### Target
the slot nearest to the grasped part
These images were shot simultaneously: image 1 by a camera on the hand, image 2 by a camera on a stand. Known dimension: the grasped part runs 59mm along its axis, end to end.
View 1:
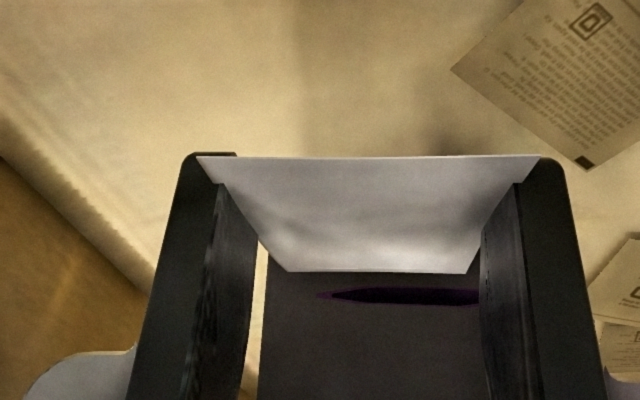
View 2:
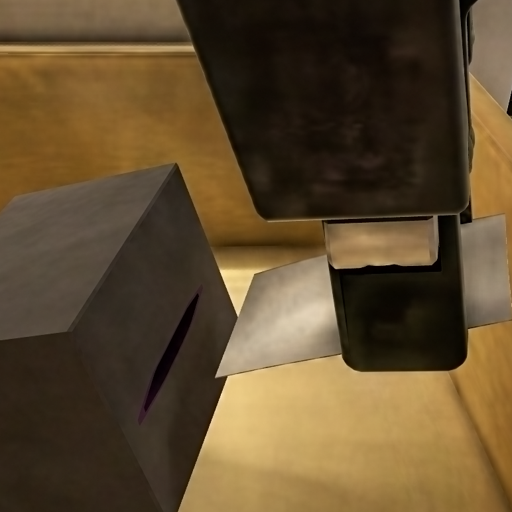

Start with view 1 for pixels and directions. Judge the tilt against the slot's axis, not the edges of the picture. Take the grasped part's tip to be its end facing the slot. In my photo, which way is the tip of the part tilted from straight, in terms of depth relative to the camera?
Away from the camera
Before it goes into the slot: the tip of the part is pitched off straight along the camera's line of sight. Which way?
Away from the lens
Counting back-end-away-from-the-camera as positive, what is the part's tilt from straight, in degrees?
-6 degrees
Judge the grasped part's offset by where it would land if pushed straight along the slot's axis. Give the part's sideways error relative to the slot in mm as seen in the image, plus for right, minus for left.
-9.6 mm
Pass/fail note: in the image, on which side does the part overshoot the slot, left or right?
Left
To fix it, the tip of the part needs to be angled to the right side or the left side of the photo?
It needs to be angled to the left side.
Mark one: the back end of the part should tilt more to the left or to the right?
right
